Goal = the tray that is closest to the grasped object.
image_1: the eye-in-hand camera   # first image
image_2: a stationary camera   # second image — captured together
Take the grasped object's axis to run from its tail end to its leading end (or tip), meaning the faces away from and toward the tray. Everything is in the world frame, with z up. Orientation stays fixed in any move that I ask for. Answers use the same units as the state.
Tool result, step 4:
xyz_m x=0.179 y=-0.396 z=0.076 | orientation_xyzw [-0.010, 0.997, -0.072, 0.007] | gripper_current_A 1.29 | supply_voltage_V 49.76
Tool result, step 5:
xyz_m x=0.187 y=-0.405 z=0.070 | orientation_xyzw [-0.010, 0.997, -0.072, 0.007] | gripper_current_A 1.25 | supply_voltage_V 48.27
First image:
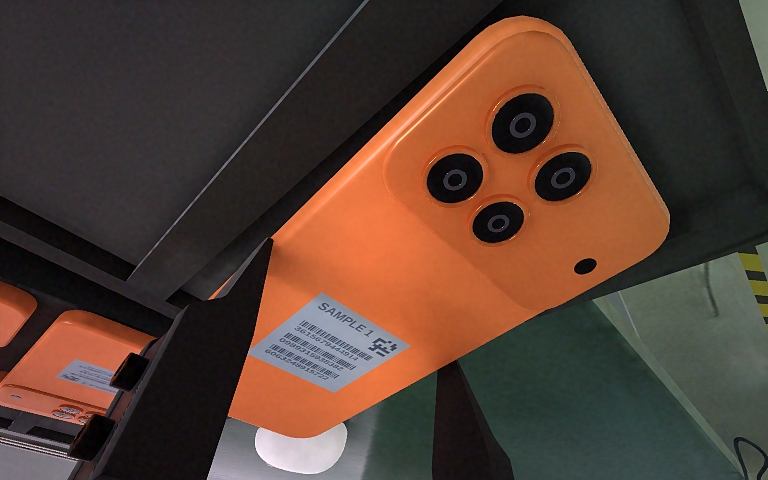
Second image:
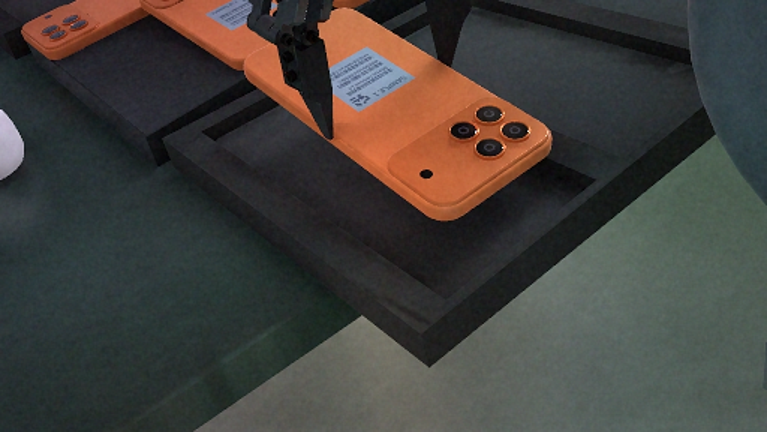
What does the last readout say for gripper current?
1.25 A
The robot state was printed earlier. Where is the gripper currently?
x=0.187 y=-0.405 z=0.070
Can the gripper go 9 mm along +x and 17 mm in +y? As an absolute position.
x=0.196 y=-0.388 z=0.070
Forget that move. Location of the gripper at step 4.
x=0.179 y=-0.396 z=0.076
